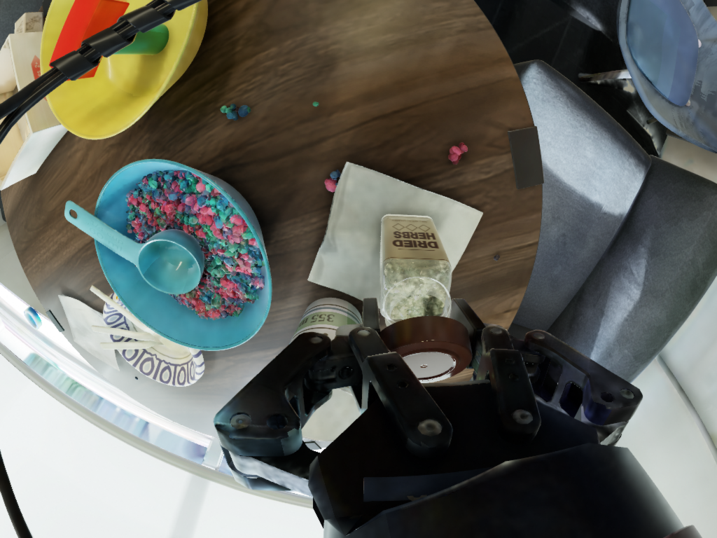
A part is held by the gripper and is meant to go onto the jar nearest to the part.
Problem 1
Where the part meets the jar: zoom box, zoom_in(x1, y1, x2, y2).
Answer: zoom_in(310, 250, 500, 440)
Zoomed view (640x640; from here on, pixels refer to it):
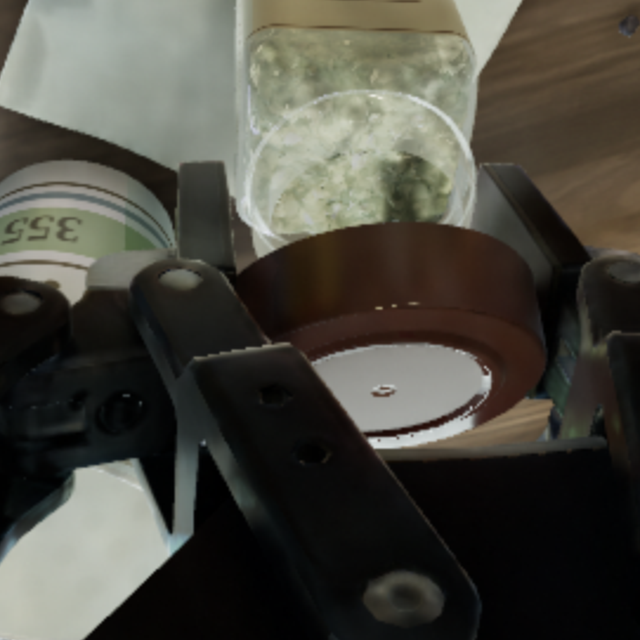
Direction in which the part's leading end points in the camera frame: [0.02, -0.72, 0.69]
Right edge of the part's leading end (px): (533, 288)
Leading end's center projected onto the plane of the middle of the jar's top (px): (359, 195)
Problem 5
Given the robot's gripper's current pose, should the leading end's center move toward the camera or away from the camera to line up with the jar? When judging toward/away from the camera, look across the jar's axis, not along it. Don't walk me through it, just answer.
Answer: Away
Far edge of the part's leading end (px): (386, 379)
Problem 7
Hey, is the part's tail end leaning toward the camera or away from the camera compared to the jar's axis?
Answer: Away
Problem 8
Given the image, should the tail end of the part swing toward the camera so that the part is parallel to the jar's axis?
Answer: Yes
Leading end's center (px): (376, 311)
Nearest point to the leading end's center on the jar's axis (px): (384, 344)
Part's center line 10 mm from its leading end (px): (382, 374)
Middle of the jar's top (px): (367, 227)
